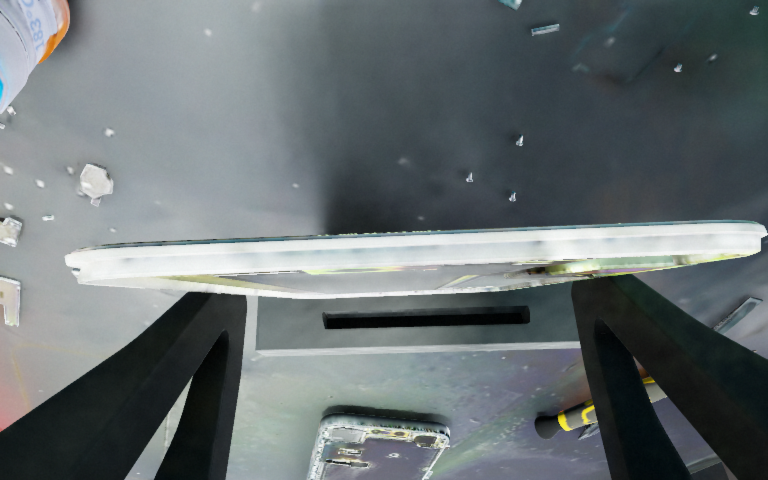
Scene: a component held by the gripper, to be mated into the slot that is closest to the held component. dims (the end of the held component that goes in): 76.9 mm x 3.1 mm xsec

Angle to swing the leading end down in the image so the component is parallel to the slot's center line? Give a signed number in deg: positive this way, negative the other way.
12
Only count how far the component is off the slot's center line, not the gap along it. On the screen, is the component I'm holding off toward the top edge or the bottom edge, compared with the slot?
top
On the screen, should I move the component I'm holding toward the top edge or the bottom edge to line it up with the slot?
bottom
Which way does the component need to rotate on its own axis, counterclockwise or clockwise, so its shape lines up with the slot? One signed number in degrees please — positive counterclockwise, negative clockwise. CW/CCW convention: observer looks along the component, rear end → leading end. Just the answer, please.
-1
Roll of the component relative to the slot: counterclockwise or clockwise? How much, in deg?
Counterclockwise, 1°
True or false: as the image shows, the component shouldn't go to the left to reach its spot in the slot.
True
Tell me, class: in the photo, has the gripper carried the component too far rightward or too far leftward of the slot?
It has carried it too far leftward.
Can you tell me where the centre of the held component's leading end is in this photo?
(403, 291)
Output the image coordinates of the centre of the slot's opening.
(425, 317)
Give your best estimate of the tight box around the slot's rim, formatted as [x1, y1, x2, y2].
[321, 305, 530, 329]
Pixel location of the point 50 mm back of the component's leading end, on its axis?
(407, 287)
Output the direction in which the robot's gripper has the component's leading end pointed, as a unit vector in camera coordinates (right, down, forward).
[0.01, 0.12, 0.99]
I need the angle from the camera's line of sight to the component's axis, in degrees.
2°
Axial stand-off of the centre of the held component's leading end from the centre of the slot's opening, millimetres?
Unclear when looking along the axis: roughly 0 to 21 mm. A side view would settle it.
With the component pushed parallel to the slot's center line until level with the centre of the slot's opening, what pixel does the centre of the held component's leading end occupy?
(403, 292)
